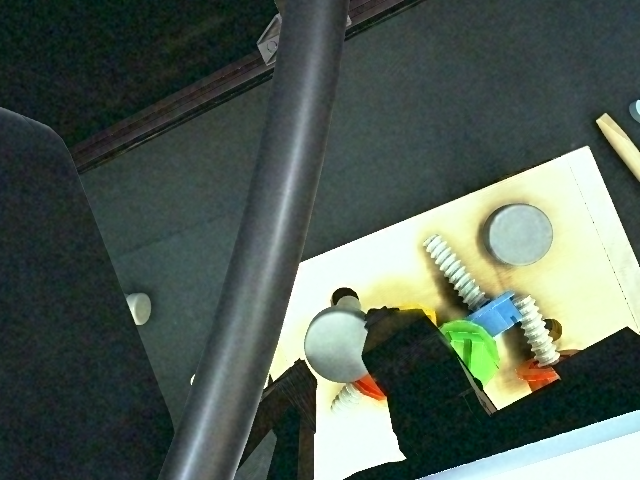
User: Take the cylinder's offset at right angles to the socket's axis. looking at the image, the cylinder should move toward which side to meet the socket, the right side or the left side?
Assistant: the left side
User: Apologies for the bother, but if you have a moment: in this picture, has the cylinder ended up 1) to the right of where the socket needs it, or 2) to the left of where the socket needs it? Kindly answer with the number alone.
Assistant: 1
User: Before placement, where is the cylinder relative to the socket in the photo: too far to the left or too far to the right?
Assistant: It's too far to the right.
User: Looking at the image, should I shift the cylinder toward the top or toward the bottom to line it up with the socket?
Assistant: Shift it toward the top of the image.
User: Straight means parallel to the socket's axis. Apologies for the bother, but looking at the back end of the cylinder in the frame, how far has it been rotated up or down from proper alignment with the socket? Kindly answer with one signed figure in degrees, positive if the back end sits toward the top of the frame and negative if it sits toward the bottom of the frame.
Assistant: -7°
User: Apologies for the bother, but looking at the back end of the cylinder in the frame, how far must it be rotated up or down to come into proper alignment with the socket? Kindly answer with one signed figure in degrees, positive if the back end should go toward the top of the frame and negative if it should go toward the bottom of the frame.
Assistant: +7°
